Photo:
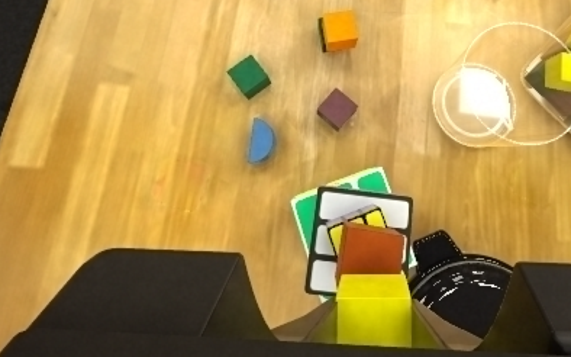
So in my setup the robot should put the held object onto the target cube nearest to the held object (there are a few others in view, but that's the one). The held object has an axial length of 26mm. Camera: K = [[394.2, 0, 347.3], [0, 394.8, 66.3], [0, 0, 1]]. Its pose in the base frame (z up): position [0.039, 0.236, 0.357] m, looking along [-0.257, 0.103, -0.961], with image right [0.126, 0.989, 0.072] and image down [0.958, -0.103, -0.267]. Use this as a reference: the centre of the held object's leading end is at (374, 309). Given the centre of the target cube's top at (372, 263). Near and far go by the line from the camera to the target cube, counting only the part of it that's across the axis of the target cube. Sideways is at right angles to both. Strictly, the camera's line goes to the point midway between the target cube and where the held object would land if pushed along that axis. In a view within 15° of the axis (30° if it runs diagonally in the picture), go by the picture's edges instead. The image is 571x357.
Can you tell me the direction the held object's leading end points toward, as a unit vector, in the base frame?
[-0.06, 0.14, -0.99]
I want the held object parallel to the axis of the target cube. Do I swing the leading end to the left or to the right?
left
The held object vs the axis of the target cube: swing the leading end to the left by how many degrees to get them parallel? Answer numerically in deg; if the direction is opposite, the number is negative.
9
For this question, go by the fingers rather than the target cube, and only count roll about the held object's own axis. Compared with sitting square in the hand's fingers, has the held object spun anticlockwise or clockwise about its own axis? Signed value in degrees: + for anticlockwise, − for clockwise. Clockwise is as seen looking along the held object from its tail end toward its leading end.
2
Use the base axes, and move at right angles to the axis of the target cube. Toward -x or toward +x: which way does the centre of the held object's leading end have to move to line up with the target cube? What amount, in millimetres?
14.5 mm -x
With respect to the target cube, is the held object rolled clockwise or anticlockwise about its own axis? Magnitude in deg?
10° anticlockwise
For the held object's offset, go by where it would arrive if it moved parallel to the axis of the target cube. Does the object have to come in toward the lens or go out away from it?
in
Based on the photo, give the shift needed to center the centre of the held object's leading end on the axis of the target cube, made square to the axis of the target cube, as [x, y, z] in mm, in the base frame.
[-14.5, 2.3, 0.0]
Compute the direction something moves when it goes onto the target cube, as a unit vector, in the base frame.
[0.00, 0.00, -1.00]
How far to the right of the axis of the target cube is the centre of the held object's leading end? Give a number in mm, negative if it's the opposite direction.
-7.4
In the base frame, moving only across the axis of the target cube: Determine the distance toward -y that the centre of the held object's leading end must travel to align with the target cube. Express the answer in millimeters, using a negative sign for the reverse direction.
-2.3
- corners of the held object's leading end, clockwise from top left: (341, 273), (405, 273), (408, 345), (342, 345)
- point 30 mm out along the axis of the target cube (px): (383, 282)
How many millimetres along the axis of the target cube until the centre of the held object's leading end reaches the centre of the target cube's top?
Hard to tell when looking along the axis: roughly 5 to 25 mm. A look from the side would settle it.
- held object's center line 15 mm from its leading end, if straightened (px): (379, 322)
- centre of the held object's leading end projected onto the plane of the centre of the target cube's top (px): (371, 303)
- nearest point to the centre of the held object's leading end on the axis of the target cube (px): (374, 268)
